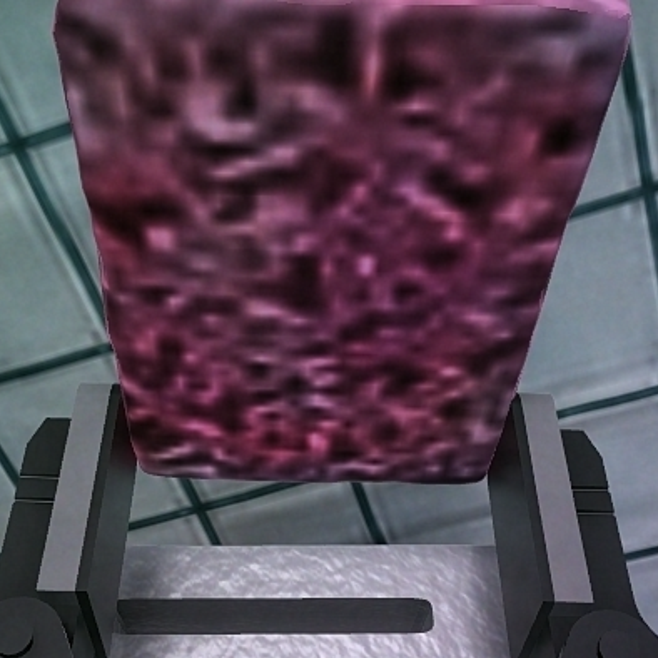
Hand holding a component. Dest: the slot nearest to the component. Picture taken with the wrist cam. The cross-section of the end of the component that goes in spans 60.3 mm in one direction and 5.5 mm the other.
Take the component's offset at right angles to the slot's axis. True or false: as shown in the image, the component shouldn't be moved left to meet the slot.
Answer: False

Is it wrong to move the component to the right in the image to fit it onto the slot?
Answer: Yes

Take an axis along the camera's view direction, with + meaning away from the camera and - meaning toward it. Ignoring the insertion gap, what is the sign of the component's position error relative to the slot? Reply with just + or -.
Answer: +

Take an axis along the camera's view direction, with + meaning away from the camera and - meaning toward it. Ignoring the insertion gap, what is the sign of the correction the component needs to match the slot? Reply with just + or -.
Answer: -

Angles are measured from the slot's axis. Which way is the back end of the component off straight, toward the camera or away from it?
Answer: Away from the camera, by 10°.
